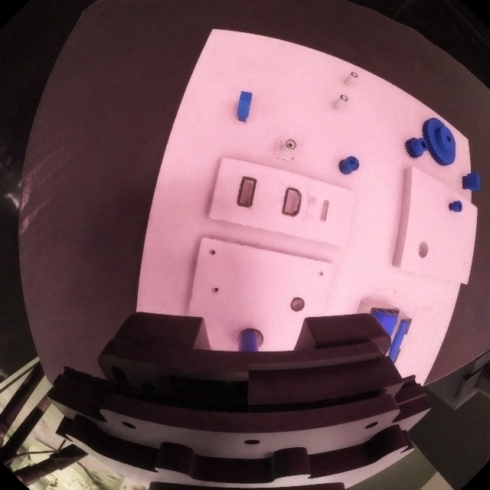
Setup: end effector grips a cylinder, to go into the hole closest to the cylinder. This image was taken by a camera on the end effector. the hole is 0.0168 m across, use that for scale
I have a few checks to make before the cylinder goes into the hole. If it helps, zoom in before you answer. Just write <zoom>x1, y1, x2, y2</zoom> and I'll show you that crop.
<zoom>200, 280, 300, 380</zoom>
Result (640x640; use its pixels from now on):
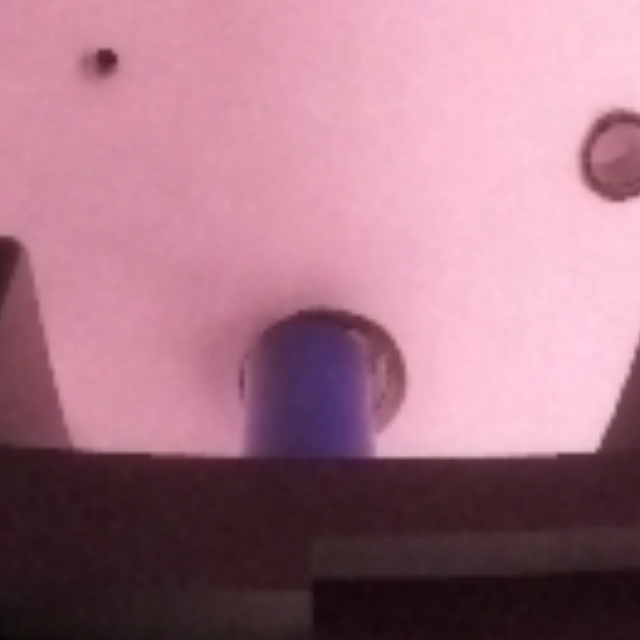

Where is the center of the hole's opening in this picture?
(324, 382)

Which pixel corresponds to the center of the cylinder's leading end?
(306, 370)

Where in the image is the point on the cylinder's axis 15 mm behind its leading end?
(307, 429)

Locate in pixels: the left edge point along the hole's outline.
(260, 393)

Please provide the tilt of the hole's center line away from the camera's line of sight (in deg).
28

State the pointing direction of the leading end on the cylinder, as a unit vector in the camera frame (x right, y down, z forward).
[0.01, -0.09, 1.00]

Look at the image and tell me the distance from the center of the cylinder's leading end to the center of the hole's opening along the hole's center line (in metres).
0.0023

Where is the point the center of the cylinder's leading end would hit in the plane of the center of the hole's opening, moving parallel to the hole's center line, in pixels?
(305, 362)

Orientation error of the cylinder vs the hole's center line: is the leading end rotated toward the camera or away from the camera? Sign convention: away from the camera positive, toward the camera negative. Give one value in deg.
-1

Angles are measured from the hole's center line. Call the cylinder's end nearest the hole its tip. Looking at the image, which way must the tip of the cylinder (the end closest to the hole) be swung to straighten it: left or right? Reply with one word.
left

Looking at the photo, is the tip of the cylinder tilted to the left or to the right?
To the right.

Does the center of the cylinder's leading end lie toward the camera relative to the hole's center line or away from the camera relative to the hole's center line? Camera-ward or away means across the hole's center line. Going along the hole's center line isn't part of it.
Toward

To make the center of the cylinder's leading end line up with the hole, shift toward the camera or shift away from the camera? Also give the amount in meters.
0.0035 m away
